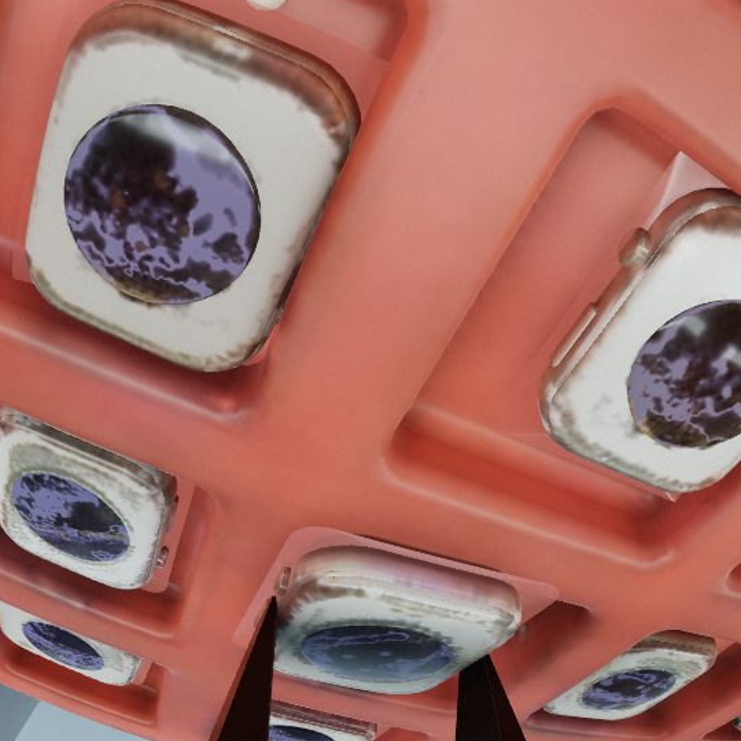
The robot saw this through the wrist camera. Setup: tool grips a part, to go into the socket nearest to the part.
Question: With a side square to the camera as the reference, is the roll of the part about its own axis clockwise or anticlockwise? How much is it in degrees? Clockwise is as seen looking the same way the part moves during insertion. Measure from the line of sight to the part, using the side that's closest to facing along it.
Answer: Clockwise, 21.3 degrees

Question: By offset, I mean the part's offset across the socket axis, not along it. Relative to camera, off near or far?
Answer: Near

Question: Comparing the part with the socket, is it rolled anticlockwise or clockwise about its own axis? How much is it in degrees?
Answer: Clockwise, 0.3 degrees

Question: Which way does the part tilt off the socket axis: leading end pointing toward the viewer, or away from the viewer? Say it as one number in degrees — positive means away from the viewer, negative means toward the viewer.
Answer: -5.6

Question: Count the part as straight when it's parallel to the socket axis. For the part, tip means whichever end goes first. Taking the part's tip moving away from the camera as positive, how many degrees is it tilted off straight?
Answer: -5.6°

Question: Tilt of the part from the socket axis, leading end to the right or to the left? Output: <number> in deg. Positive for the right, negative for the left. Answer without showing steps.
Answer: -0.6

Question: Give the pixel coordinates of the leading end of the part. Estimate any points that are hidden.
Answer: (379, 605)

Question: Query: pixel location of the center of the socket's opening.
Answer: (413, 649)

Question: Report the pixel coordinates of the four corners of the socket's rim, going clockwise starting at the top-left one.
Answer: (326, 533), (609, 613), (466, 715), (248, 666)

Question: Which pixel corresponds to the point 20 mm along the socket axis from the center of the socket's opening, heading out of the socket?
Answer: (411, 737)

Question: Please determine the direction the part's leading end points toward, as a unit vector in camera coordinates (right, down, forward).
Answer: [0.02, -0.71, 0.71]

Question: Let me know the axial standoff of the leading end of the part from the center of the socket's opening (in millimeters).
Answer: 2.4 mm

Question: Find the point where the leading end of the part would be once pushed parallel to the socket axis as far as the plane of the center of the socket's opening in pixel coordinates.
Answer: (380, 594)
